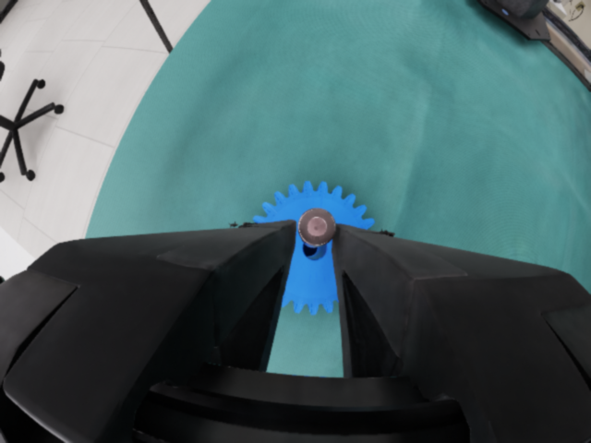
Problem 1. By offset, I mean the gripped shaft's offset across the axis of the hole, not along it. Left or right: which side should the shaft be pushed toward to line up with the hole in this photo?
right
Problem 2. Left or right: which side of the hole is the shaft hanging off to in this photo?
left
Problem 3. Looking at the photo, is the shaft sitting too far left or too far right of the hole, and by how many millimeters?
Too far left, 3.7 mm
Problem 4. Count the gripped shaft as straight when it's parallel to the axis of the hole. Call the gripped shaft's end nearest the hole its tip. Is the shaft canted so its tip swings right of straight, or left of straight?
Right
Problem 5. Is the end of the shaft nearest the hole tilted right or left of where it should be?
right
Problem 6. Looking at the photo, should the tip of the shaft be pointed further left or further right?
It should be pointed further left.
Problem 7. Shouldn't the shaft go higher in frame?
No
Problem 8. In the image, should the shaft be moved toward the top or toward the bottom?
Bottom
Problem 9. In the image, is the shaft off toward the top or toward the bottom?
Top
